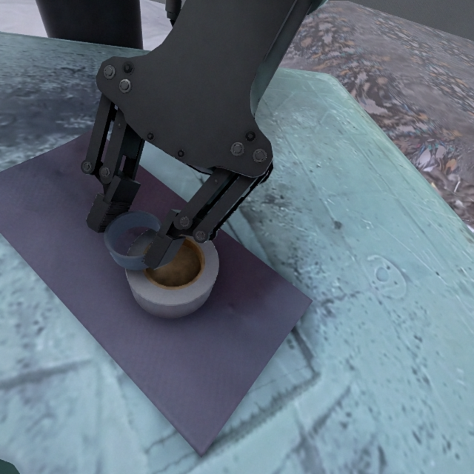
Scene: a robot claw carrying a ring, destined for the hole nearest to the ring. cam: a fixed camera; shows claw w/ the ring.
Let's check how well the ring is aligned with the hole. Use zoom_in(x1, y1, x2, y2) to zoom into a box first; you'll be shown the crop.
zoom_in(60, 150, 260, 350)
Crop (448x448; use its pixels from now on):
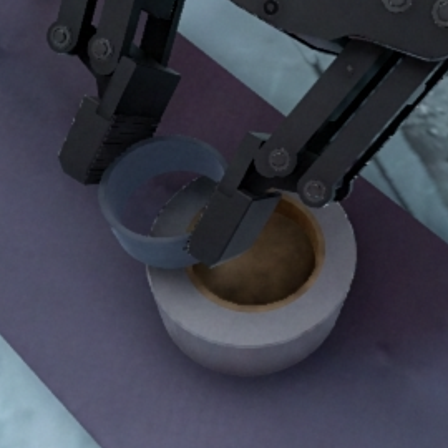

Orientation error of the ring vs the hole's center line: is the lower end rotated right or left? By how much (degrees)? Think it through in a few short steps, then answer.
Lower end at (177, 214)
10 mm back along its center line: (170, 195)
If it were straight, that would be at (173, 193)
The difference has a component of 2.5 px left
At about 4.47 px/mm, that's 2.5 / 4.47 = 0.6 mm
Its upper end leans asin(0.6 / 10) = 3° that way, so its lower end points right
Answer: Right, 3 deg

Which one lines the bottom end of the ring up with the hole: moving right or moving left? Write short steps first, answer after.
Lower end at (177, 214), hole at (256, 246)
Gap along the axis ≈ 3.1 mm
Pushed straight in, it lands at (178, 220)
Its miss has a component of 74.6 px left
Scale that way ≈ 4.02 px/mm
Offset = 74.6 / 4.02 = 18.6 mm
Answer: Right

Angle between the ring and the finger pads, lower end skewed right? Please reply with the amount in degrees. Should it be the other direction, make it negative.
0

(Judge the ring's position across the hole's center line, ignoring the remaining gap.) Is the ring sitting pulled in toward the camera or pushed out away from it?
Pushed out away from the camera, 10.1 mm.

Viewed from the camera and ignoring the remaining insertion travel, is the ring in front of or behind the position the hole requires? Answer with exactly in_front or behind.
behind
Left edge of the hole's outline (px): (189, 253)
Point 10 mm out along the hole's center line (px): (256, 228)
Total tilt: 4 deg
